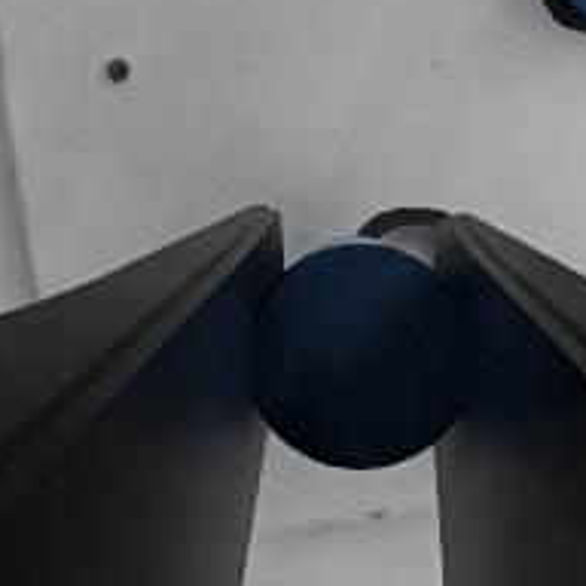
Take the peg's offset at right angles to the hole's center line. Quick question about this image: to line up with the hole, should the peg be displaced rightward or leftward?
It should be displaced rightward.

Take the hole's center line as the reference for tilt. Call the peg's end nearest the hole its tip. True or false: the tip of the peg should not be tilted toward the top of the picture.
False
